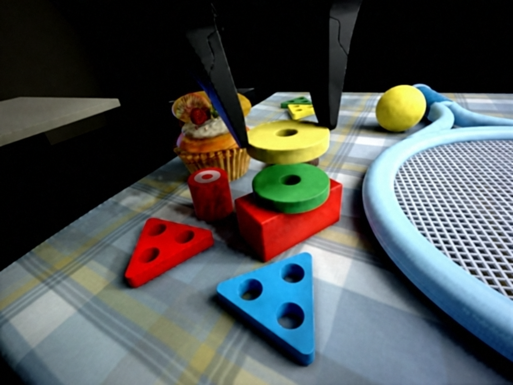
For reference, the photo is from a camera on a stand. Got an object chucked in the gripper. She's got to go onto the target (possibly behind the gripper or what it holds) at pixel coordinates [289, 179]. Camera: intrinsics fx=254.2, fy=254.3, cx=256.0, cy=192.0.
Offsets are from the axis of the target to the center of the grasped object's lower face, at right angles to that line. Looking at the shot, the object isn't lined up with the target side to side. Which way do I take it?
Right
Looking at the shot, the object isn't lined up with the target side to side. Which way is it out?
Left
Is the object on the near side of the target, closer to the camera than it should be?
No
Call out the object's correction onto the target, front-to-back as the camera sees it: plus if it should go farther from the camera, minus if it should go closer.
-2.9 mm
